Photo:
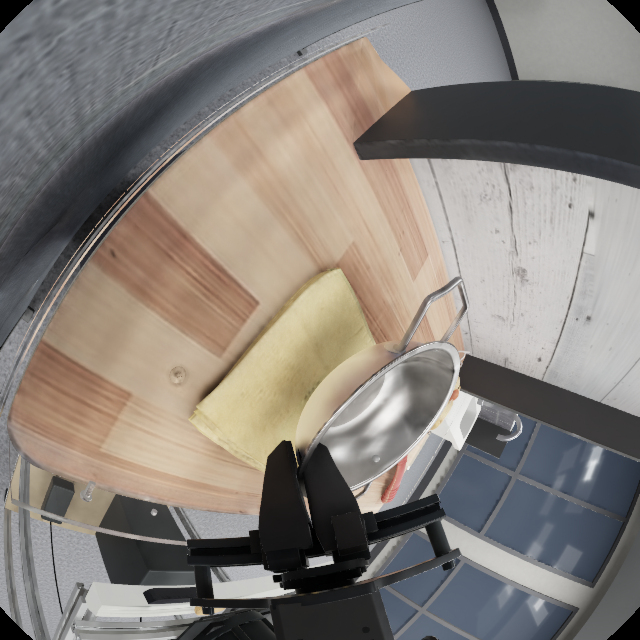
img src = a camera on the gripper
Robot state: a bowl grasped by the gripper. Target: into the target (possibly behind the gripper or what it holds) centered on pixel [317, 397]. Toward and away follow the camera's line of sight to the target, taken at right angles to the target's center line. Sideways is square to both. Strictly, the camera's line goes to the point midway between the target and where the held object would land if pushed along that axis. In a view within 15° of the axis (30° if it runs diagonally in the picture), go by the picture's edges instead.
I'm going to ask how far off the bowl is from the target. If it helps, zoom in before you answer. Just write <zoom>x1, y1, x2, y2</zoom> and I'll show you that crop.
<zoom>120, 240, 470, 590</zoom>
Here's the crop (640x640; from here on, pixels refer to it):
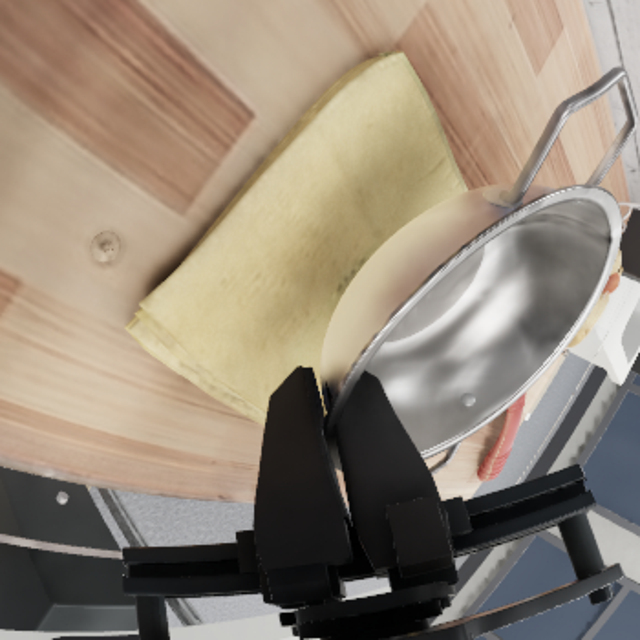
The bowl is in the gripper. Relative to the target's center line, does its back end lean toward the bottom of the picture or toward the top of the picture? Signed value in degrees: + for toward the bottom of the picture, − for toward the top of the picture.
15
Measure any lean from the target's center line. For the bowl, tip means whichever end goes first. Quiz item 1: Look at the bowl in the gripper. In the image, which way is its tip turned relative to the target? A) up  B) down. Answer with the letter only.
A
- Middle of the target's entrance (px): (361, 287)
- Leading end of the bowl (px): (422, 282)
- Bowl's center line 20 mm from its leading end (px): (467, 328)
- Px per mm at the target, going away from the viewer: 2.0
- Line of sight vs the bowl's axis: 59°
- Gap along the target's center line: 17.4 mm
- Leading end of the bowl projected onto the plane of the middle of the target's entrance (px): (379, 258)
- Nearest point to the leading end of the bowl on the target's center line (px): (403, 313)
